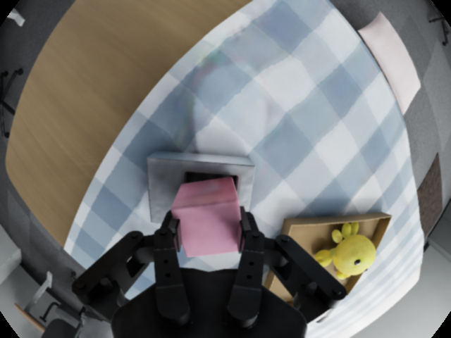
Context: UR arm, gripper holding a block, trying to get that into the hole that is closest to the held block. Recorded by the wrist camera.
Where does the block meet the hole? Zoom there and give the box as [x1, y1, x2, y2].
[180, 140, 290, 250]
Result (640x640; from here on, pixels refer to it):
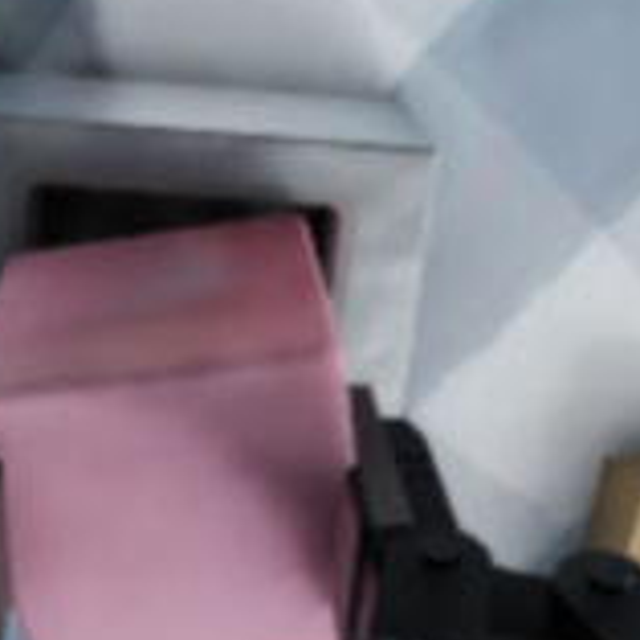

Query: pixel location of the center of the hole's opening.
(174, 338)

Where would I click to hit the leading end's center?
(178, 365)

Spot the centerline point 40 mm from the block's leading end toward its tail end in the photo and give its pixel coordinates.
(174, 499)

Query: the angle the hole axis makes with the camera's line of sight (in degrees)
26°

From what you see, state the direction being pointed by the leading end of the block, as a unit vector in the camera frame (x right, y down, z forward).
[-0.06, -0.28, 0.96]

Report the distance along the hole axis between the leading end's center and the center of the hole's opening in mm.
1 mm

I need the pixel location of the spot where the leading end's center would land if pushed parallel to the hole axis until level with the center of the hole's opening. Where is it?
(178, 363)

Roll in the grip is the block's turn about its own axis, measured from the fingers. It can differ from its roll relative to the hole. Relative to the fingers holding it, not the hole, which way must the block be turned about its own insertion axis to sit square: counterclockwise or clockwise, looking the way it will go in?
Clockwise

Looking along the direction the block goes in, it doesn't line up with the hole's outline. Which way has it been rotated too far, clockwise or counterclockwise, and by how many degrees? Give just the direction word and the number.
counterclockwise 13

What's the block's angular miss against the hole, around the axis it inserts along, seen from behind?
13 degrees counterclockwise

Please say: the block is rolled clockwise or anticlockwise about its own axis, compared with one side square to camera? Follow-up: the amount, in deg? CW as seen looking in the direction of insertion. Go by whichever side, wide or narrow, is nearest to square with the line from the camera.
anticlockwise, 12°

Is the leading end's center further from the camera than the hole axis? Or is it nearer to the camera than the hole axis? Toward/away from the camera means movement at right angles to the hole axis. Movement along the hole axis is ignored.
further

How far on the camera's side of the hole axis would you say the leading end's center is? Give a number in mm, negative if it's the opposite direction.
-5
